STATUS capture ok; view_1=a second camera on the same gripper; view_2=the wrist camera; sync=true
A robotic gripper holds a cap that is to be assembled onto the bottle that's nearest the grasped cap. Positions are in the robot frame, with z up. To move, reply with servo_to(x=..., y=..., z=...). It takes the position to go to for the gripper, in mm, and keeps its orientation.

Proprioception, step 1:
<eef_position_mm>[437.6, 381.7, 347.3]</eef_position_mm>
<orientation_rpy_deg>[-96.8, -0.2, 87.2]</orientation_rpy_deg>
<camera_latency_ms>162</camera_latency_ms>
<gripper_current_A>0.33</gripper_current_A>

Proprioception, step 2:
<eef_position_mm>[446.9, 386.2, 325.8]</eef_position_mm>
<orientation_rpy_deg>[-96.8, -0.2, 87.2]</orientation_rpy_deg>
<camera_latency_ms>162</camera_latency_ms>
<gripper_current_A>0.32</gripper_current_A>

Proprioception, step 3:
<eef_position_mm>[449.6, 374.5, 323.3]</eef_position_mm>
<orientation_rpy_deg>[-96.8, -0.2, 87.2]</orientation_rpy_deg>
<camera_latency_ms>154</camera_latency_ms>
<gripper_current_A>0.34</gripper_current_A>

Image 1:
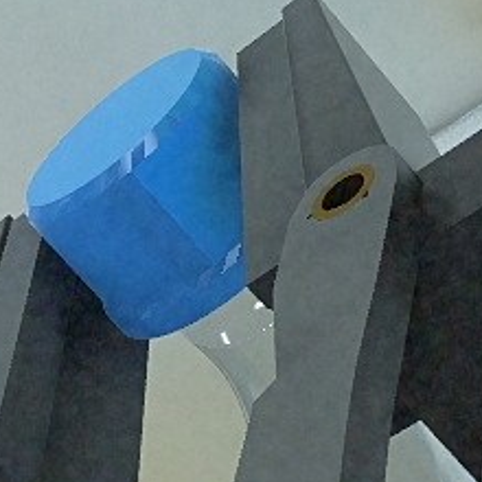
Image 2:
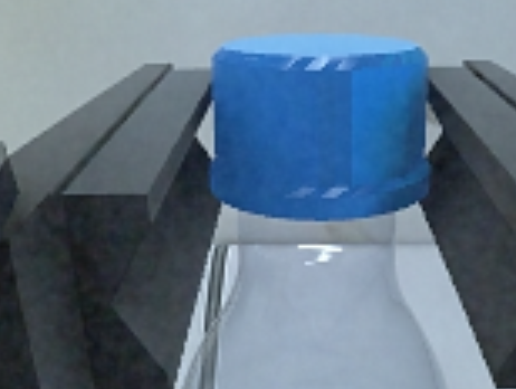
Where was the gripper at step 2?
[446.9, 386.2, 325.8]
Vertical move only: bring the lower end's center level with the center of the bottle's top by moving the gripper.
servo_to(x=449.6, y=374.5, z=314.7)
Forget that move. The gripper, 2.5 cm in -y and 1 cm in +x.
servo_to(x=459.6, y=349.5, z=323.3)
